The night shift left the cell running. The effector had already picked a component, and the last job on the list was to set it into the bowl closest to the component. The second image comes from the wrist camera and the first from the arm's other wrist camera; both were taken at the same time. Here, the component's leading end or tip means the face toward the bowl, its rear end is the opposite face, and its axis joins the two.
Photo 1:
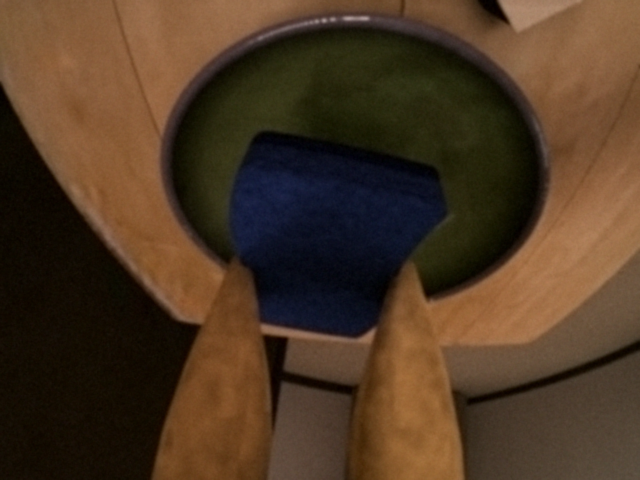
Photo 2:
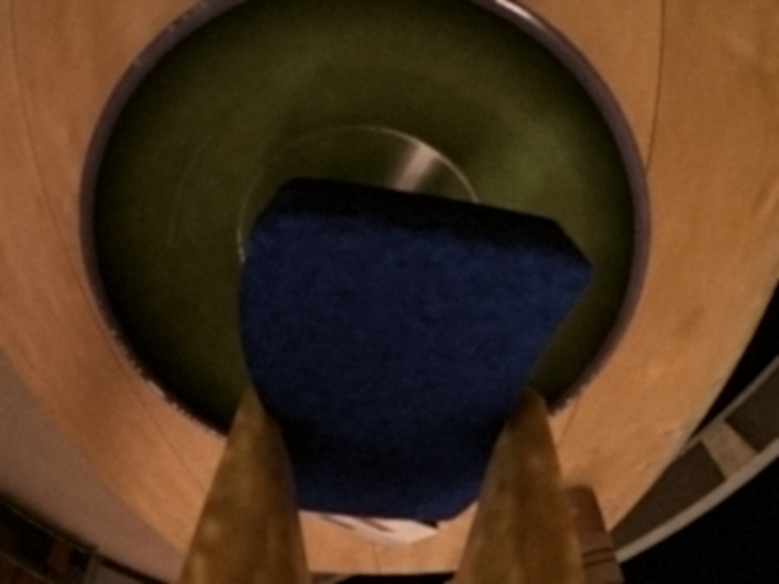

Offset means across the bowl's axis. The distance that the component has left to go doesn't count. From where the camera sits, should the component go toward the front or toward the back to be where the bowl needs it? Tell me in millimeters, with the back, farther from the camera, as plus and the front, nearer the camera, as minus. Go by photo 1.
+8 mm
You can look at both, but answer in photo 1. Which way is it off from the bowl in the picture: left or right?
Left
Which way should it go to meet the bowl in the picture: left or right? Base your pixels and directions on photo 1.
Right
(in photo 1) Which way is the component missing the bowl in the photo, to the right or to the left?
It's missing it to the left.
